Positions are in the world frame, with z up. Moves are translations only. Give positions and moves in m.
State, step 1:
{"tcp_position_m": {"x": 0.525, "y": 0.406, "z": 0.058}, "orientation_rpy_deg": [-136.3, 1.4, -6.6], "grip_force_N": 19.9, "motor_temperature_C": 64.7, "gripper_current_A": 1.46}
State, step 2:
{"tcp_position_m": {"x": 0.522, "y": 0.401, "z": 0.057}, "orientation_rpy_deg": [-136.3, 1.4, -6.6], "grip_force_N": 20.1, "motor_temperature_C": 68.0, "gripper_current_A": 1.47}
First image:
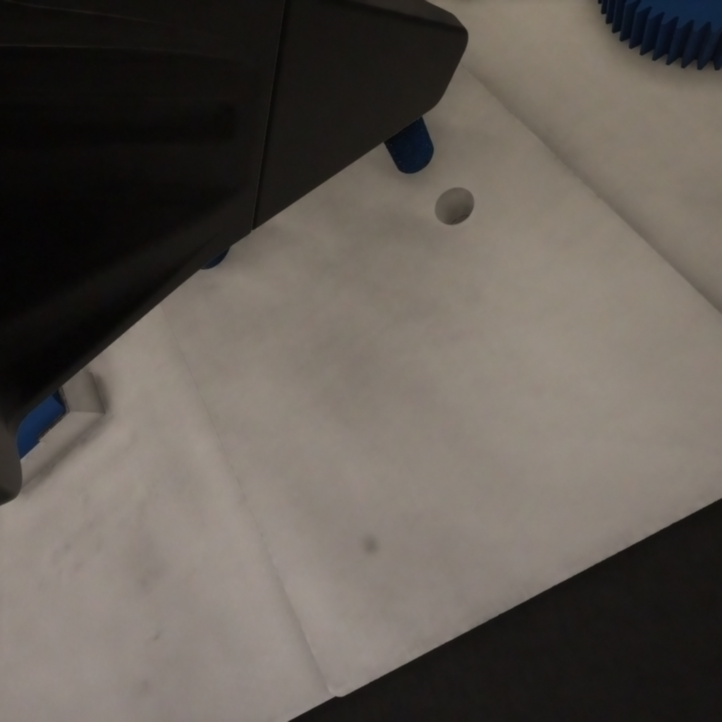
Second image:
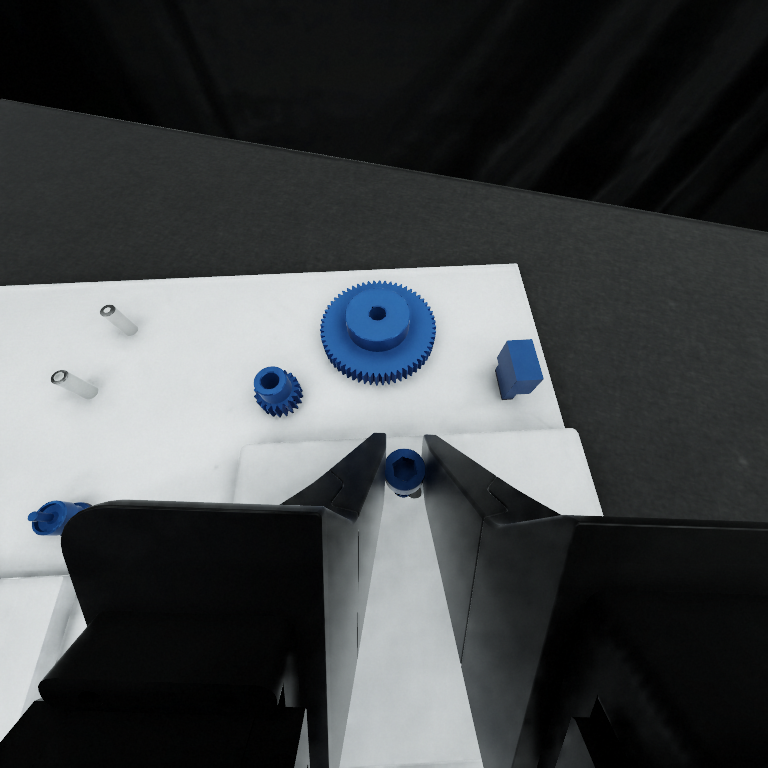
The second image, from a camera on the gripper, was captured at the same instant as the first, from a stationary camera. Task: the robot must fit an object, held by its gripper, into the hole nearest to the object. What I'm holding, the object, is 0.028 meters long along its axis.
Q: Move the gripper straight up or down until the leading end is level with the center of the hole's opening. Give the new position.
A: {"x": 0.522, "y": 0.401, "z": 0.041}

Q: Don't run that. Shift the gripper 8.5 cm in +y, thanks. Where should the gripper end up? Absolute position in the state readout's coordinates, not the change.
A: {"x": 0.522, "y": 0.486, "z": 0.057}
